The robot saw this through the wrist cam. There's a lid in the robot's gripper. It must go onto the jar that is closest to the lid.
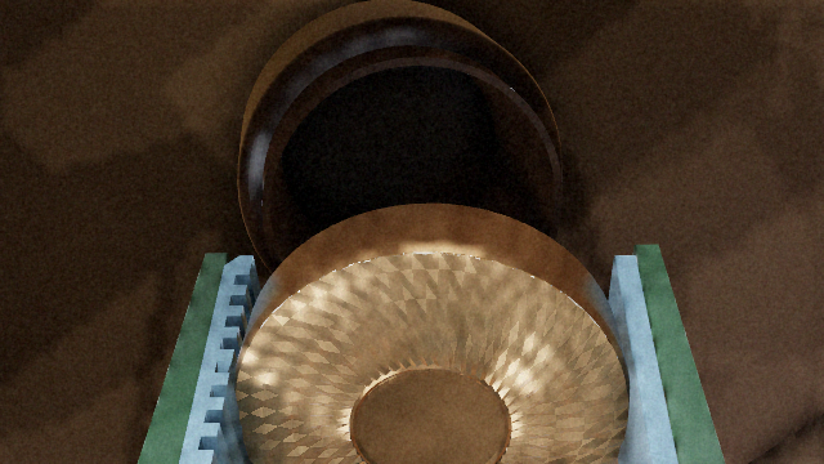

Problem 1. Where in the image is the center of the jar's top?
x=415, y=209
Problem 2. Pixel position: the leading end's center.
x=431, y=365
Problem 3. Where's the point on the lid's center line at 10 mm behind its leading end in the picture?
x=430, y=410
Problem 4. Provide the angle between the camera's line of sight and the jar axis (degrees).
21°
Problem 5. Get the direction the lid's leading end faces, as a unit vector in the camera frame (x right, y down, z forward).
[0.03, -0.51, 0.86]
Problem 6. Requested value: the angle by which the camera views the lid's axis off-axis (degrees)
38°
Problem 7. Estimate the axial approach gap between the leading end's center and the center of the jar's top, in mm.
13.4 mm
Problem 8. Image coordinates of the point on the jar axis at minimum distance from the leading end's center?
x=429, y=239
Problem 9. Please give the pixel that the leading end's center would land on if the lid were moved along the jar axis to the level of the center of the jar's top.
x=418, y=325
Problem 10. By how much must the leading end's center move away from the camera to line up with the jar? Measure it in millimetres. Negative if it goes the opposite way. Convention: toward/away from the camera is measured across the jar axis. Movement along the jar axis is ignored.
-18.8
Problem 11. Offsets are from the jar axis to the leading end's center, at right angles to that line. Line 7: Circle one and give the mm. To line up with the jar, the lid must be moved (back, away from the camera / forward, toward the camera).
Forward, toward the camera, 18.8 mm
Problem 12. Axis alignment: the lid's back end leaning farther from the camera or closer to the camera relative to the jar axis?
Farther
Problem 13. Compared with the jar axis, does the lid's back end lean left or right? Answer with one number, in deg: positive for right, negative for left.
-13
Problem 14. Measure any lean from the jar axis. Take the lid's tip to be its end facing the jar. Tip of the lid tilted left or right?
Right
